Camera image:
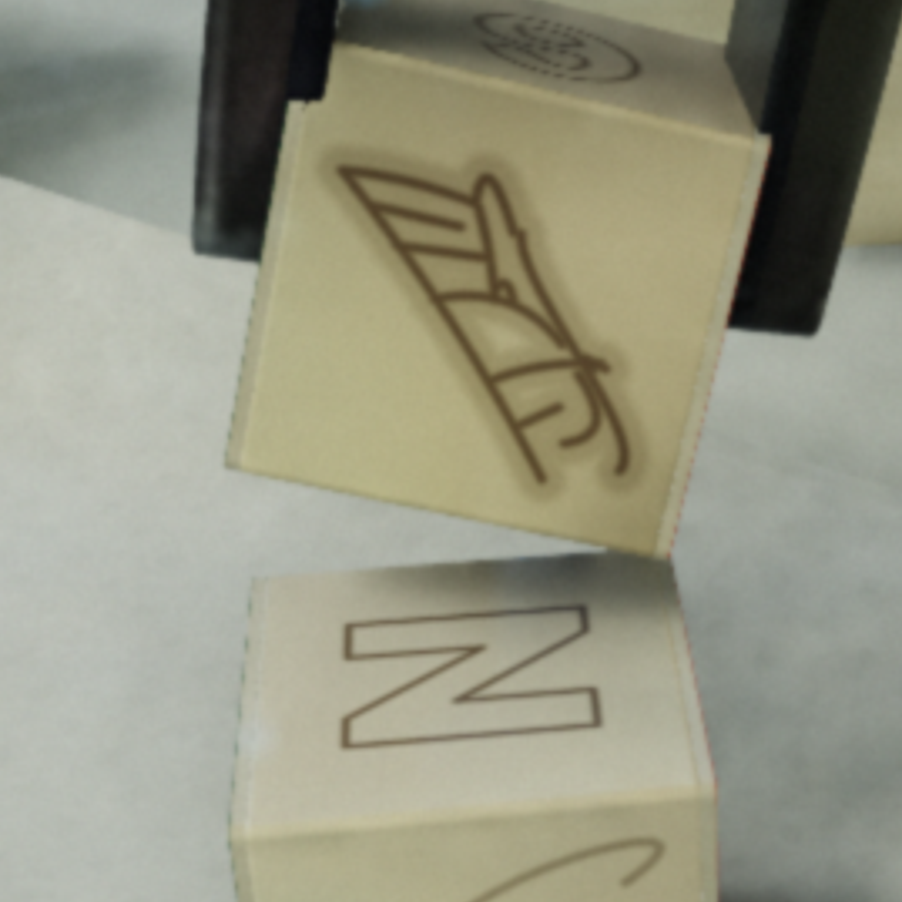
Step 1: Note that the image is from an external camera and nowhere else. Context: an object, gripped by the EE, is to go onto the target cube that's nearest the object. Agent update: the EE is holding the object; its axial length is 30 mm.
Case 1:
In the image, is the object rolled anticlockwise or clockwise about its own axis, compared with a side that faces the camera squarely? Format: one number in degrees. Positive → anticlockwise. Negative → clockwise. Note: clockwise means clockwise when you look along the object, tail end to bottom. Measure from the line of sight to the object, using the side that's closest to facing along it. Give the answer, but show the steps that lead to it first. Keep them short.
Across its bottom, its midline runs from (263, 396) to (670, 483)
Square to the camera, that would run from (262, 397) to (670, 482)
So it's rolled about 1° clockwise
Answer: -1
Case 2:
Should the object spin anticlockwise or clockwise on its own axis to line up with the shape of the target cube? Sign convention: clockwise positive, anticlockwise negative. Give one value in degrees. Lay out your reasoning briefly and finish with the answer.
Across its bottom, its midline runs from (263, 396) to (670, 483)
Matched to the target cube, that would run from (260, 406) to (669, 473)
So it's rolled about 8° clockwise
Answer: -8
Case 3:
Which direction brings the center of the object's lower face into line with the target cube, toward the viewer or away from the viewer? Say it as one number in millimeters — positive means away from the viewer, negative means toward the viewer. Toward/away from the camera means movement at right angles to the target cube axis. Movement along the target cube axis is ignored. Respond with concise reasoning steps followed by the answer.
Bottom at (469, 440), target cube at (469, 673)
Gap along the axis ≈ 7.5 mm
Pushed straight on, it lands at (476, 529)
Its miss has a component of 142.0 px away from the viewer
Scale that way ≈ 7.68 px/mm
Offset = 142.0 / 7.68 = 18.5 mm
Answer: -18.5
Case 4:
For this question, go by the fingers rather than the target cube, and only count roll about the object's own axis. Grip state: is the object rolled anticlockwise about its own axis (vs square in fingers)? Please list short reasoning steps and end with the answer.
Across its bottom, its midline runs from (263, 396) to (670, 483)
Square in the fingers, that would run from (260, 403) to (670, 475)
So it's rolled about 6° clockwise
Answer: no
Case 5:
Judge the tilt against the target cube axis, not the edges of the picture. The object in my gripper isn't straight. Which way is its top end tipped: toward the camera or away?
Away from the camera.
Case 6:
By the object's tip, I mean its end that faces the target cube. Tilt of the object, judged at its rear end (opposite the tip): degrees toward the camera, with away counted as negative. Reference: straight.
-6°
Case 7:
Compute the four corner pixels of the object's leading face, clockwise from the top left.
(297, 331), (673, 414), (667, 565), (222, 472)
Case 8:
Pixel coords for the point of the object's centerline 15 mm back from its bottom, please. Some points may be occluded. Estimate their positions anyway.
(511, 245)
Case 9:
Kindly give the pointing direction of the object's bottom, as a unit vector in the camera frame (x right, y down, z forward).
[-0.25, 0.91, 0.33]
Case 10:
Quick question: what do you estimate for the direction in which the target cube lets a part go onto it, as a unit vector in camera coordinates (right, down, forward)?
[-0.02, 0.88, 0.48]
